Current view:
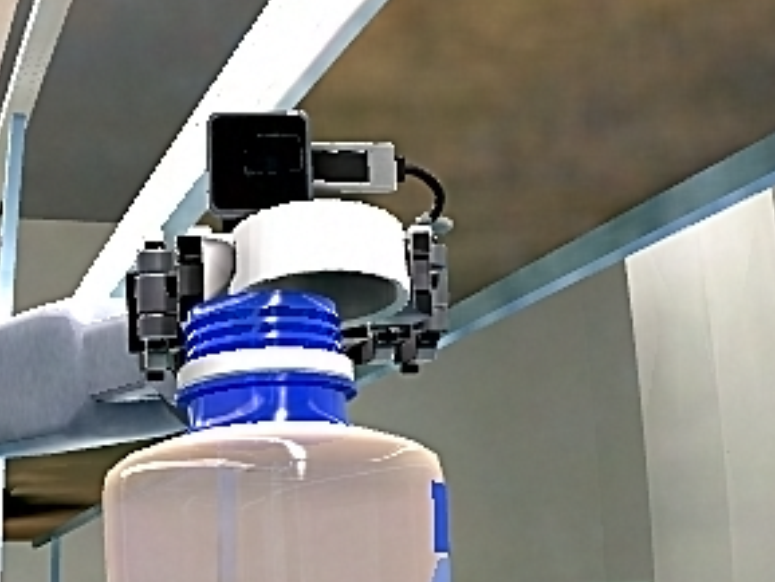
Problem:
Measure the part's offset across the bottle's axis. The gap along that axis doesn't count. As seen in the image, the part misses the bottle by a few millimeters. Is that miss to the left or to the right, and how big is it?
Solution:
To the right, 11.9 mm

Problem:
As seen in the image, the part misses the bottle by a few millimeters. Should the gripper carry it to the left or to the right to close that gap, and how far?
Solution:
To the left, 11.9 mm

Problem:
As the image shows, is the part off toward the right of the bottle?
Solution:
Yes

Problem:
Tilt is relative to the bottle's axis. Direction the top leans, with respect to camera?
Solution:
Away from the camera.

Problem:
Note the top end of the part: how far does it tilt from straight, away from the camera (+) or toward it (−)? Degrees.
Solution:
4.2°

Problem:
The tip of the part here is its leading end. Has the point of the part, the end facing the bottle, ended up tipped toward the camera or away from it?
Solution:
Toward the camera

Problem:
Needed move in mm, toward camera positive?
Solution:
3.1 mm

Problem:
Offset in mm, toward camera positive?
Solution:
-3.1 mm

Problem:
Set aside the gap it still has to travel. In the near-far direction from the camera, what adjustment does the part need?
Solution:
Move it nearer the camera.
